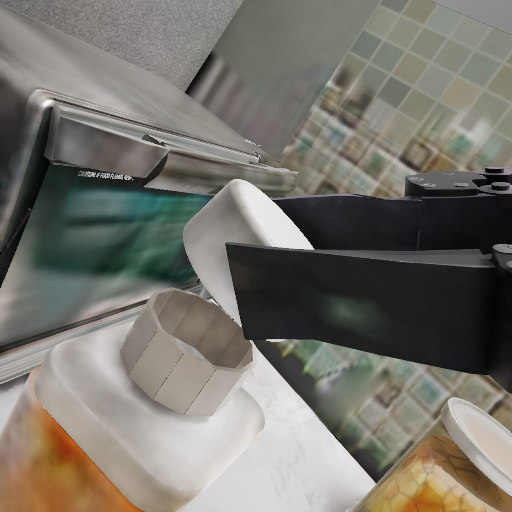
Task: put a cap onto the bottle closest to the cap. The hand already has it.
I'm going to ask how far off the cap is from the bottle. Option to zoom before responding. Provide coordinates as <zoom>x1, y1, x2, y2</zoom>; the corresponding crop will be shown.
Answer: <zoom>30, 170, 310, 450</zoom>
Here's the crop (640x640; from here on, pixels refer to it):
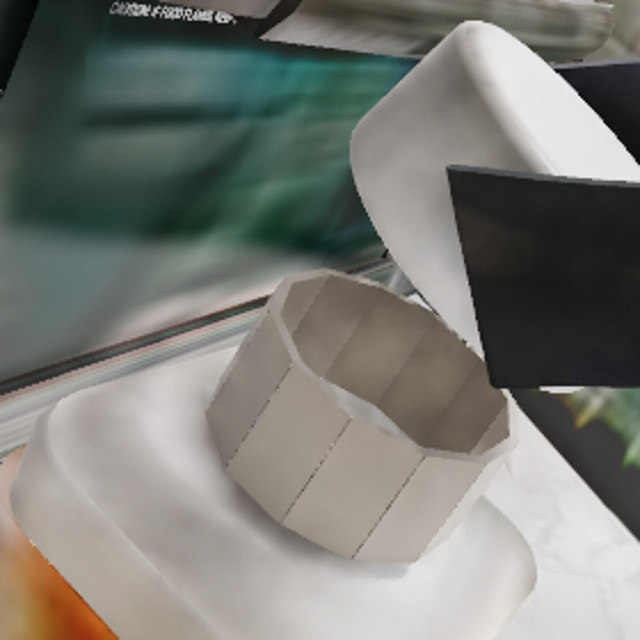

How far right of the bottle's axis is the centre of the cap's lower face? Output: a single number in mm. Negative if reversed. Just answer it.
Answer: 0

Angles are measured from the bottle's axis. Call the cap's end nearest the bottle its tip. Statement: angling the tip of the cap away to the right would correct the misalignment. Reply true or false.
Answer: true

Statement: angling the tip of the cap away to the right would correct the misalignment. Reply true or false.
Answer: true
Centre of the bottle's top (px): (400, 359)
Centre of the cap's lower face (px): (469, 256)
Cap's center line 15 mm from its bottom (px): (558, 180)
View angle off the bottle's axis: 63.4°
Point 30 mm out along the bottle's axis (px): (526, 173)
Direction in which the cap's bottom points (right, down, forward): [-0.73, 0.62, 0.27]
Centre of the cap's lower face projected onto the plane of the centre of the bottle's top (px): (399, 359)
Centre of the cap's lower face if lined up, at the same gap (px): (470, 256)
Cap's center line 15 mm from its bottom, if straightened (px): (534, 159)
